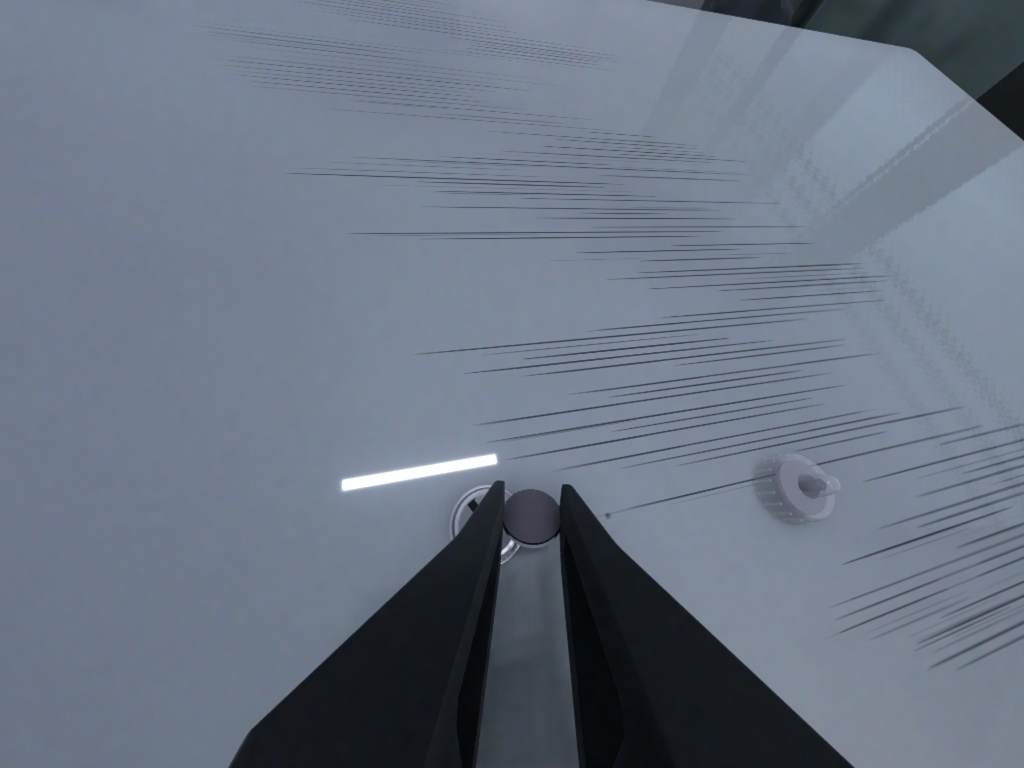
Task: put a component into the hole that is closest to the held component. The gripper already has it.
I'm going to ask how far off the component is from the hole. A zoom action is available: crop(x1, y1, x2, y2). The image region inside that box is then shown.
crop(430, 420, 630, 620)
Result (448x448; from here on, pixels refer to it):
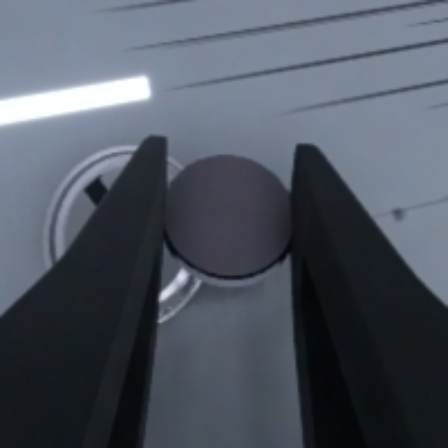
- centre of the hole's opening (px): (132, 234)
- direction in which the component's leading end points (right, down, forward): [-0.01, 0.81, 0.59]
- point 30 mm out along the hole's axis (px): (156, 237)
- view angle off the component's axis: 31 degrees

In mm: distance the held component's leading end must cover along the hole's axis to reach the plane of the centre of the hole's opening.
Hard to tell from nearly end-on: probably 5 to 19 mm. A side view would help.
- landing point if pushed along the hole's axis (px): (206, 223)

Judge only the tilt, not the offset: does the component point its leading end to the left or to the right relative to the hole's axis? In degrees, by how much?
Unclear from this view: probably between 3 degrees left and 25 degrees right. A closer look or another angle would help.

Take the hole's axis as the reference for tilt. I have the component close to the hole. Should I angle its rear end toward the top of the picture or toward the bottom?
Bottom

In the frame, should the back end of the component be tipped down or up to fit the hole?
down

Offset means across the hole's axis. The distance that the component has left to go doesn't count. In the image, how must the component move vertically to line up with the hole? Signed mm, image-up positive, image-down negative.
-1.7 mm

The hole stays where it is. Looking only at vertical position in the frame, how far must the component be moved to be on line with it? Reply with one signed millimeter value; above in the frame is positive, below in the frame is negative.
-1.7 mm
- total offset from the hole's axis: 12.6 mm
